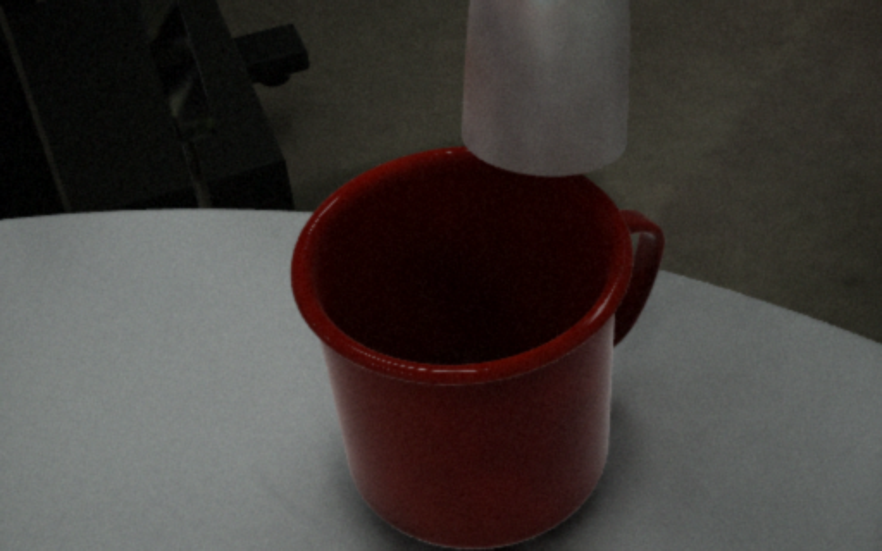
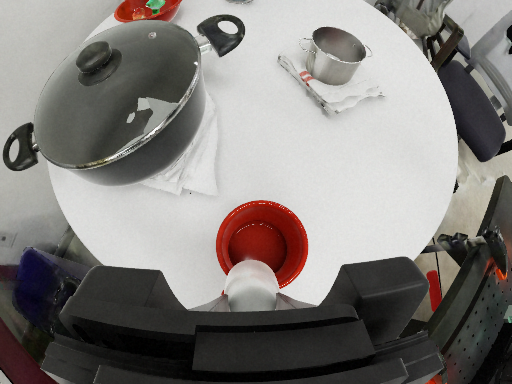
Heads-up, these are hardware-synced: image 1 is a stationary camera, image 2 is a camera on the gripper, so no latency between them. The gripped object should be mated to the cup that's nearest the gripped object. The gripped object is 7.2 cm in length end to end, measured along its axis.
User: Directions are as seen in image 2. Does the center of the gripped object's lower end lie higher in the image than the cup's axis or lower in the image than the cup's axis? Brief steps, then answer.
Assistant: Leading end at (251, 283), cup at (263, 245)
Gap along the axis ≈ 13.3 mm
Pushed straight in, it lands at (250, 282)
Its miss has a component of 37.0 px toward the bottom of the picture
Scale that way ≈ 1.03 px/mm
Offset = 37.0 / 1.03 = 35.9 mm
Answer: Lower
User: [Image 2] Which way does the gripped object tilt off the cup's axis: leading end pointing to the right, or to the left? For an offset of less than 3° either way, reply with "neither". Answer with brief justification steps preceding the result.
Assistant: Leading end at (251, 283)
50 mm back along its center line: (252, 304)
If it were straight, that would be at (254, 290)
The difference has a component of 1.6 px to the left
At about 1.44 px/mm, that's 1.6 / 1.44 = 1.1 mm
Its back end leans asin(1.1 / 50) = 1° that way, so its leading end points to the right
Answer: neither
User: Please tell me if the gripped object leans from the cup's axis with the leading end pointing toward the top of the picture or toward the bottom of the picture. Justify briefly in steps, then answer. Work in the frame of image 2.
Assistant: Leading end at (251, 283)
50 mm back along its center line: (252, 304)
If it were straight, that would be at (254, 290)
The difference has a component of 14.5 px toward the bottom of the picture
At about 1.38 px/mm, that's 14.5 / 1.38 = 10.5 mm
Its back end leans asin(10.5 / 50) = 12° that way, so its leading end points toward the top of the picture
Answer: Up
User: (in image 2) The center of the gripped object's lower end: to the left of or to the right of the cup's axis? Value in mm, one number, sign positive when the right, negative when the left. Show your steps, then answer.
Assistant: Leading end at (251, 283), cup at (263, 245)
Gap along the axis ≈ 13.3 mm
Pushed straight in, it lands at (250, 282)
Its miss has a component of 12.8 px to the left
Scale that way ≈ 1.04 px/mm
Offset = 12.8 / 1.04 = 12.3 mm
Answer: -12.3
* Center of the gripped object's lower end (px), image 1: (543, 138)
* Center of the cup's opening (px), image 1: (458, 250)
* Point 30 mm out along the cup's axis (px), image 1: (450, 162)
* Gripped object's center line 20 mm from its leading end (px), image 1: (548, 71)
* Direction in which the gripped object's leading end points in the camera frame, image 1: [-0.02, 0.85, 0.53]
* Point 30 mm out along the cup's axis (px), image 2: (266, 243)
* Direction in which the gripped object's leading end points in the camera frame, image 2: [-0.04, 0.08, 1.00]
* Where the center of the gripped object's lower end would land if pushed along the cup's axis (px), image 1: (545, 176)
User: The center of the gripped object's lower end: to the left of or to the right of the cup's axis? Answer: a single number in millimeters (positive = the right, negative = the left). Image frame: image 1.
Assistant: 24.7
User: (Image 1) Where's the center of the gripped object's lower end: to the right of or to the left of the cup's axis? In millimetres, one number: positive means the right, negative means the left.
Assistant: 24.7
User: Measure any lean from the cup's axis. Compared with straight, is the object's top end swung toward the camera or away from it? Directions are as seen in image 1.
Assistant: The top end is swung away from the camera.
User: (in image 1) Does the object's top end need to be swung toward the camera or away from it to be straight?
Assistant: The top end needs to be swung toward the camera.
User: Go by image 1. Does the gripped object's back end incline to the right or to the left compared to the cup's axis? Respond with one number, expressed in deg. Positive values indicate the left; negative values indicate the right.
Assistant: -6
